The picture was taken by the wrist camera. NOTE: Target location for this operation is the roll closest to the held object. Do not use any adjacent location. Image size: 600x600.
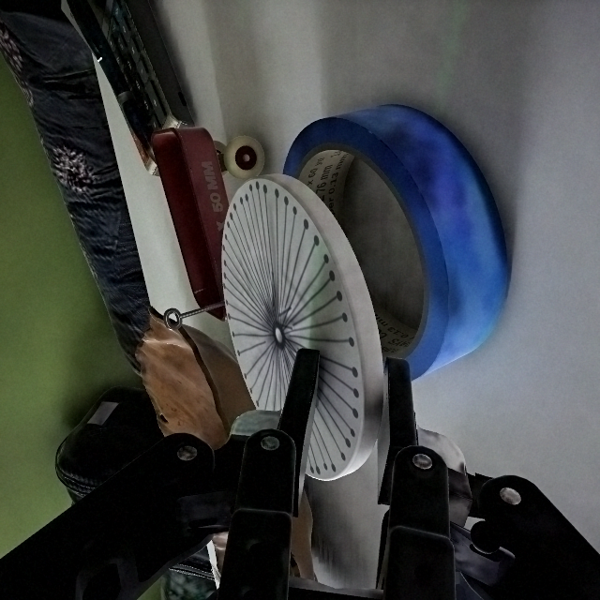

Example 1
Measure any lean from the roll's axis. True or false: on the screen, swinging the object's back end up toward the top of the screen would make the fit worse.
True

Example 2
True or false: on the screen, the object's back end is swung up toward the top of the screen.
True

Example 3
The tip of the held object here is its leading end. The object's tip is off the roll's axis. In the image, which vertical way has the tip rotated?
Down

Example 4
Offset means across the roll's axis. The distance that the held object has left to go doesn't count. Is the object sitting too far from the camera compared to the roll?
Yes

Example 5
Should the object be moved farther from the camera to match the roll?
No

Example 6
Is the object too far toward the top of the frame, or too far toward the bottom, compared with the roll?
Too far toward the bottom
